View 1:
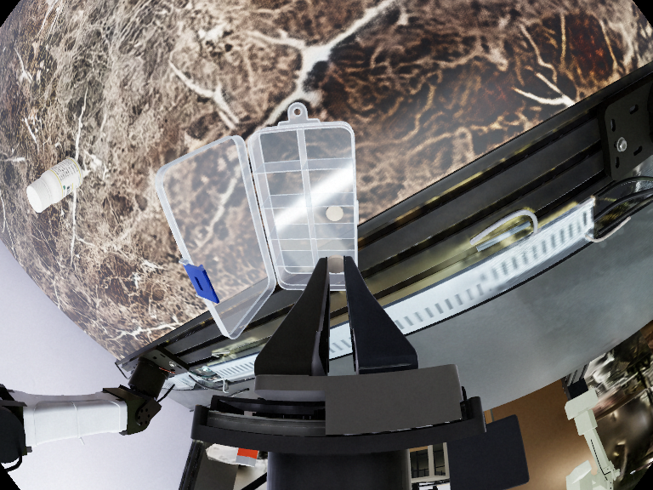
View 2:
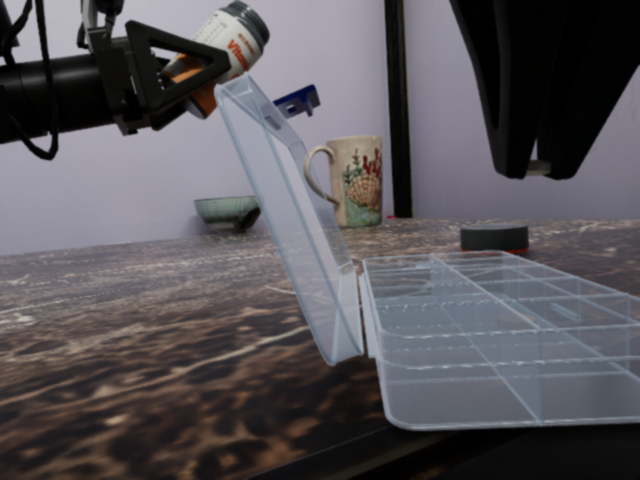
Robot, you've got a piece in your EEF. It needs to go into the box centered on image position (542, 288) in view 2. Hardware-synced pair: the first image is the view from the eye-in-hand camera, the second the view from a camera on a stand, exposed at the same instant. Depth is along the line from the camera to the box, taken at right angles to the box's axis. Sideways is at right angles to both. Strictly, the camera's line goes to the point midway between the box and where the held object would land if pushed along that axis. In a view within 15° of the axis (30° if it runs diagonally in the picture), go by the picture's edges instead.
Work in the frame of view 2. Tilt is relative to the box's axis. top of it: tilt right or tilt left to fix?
left
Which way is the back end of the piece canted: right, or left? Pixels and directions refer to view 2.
It's canted right.
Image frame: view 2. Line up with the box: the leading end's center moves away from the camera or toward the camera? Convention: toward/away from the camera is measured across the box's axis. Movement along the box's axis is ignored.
Toward
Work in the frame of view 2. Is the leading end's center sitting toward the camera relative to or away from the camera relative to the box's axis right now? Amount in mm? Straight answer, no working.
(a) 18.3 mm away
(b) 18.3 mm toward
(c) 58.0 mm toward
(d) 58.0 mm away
a
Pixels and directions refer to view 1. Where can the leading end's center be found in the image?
(335, 261)
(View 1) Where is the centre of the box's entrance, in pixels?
(334, 253)
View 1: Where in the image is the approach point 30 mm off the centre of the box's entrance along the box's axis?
(330, 283)
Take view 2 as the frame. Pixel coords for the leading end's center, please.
(529, 176)
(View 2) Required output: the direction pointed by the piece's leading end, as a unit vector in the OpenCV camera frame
[-0.02, 1.00, 0.10]
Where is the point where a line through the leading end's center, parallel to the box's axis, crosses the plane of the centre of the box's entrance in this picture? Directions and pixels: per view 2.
(532, 276)
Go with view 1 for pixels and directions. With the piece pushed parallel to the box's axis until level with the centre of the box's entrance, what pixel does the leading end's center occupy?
(338, 231)
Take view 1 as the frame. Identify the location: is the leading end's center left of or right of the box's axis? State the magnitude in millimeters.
Right, 1.7 mm
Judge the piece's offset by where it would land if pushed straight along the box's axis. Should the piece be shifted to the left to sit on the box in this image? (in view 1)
Yes
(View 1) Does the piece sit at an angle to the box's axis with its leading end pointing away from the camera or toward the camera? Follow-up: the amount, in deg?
0°
